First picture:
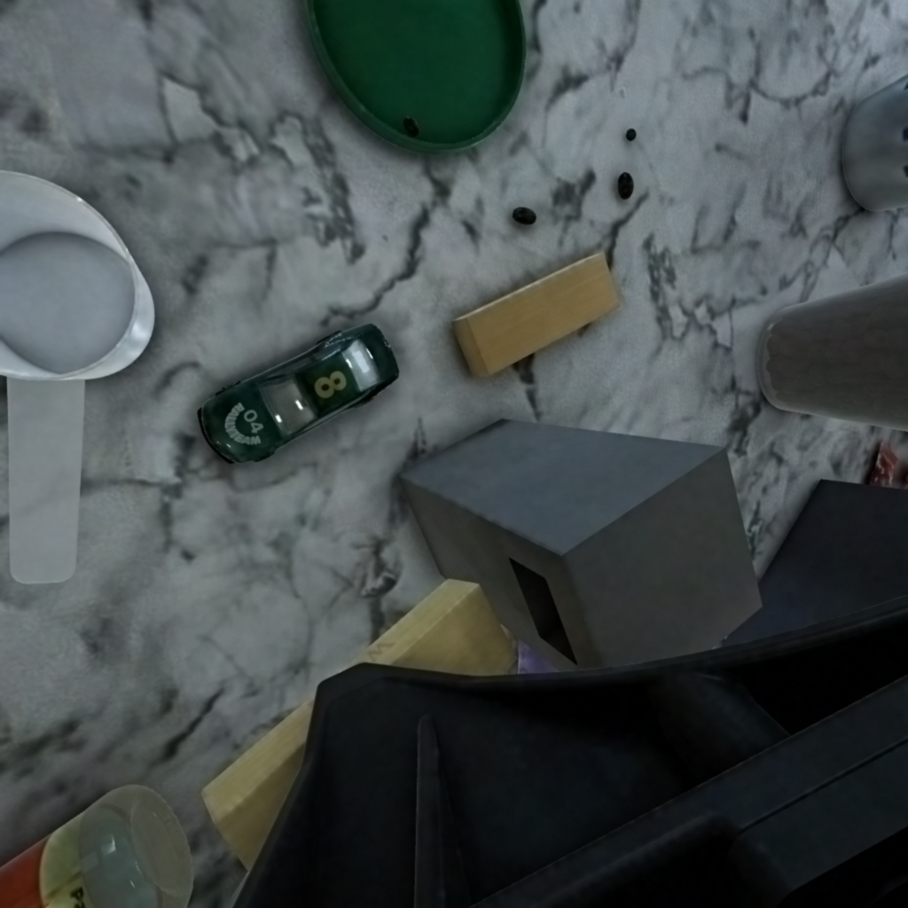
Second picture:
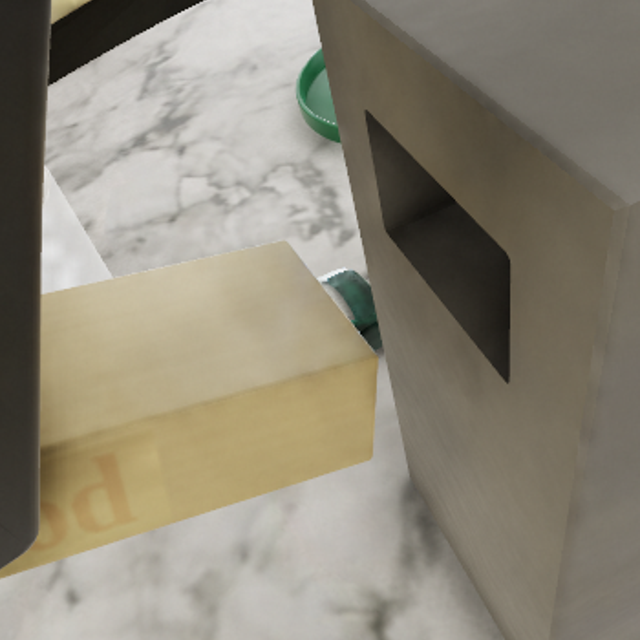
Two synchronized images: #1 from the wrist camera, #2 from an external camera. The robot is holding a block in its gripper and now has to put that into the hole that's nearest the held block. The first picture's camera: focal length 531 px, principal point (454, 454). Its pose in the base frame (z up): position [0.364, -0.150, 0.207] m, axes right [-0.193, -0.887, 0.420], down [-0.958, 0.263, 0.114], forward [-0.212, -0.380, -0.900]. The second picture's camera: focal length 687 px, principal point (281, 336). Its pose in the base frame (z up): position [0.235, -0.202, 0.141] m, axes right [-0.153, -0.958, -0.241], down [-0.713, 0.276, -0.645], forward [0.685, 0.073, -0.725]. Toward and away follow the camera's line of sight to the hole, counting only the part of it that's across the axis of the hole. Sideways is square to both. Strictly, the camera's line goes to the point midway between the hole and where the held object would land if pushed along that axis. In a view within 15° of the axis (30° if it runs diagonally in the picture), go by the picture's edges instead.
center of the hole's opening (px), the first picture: (542, 610)
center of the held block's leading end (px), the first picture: (482, 617)
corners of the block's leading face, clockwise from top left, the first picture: (448, 577), (479, 582), (519, 658), (485, 648)
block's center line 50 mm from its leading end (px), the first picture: (336, 758)
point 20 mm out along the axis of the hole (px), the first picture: (482, 651)
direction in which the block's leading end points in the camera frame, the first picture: [0.69, -0.47, 0.54]
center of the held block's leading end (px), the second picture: (328, 342)
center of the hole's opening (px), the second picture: (433, 240)
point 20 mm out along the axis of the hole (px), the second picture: (257, 318)
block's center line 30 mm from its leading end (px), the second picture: (62, 413)
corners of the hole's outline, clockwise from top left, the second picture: (363, 106), (510, 256), (509, 386), (384, 230)
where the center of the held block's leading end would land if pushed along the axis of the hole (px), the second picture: (432, 295)
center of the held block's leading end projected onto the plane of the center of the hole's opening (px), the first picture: (520, 591)
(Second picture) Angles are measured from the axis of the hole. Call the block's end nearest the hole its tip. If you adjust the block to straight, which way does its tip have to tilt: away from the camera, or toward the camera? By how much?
Toward the camera, 11 degrees
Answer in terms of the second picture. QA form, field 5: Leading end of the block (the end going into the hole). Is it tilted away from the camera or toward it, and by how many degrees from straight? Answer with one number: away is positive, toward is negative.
11°
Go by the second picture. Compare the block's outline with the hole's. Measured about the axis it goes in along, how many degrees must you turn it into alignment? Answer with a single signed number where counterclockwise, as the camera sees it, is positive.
-7 degrees
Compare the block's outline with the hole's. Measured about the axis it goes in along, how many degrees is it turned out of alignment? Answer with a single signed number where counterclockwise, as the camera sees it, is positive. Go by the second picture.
+7 degrees
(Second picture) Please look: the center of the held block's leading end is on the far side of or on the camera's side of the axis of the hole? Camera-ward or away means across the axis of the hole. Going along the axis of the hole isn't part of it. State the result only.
far side
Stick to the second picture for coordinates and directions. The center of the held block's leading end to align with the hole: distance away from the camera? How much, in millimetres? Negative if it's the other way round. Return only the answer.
-8.4
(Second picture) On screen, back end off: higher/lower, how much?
Higher, 9°
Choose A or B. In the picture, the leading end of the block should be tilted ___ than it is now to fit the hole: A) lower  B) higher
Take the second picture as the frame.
B
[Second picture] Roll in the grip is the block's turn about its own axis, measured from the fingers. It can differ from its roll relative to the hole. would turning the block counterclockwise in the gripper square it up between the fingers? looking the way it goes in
no
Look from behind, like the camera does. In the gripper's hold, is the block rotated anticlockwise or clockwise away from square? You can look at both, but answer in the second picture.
It's rotated anticlockwise by 8 degrees.
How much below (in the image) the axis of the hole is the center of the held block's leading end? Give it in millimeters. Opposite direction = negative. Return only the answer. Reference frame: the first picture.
-7.2
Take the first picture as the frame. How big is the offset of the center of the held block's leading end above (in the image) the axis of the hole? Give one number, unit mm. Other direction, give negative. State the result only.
7.2
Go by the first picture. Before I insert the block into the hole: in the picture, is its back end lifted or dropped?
Dropped
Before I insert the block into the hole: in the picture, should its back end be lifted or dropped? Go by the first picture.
Lifted
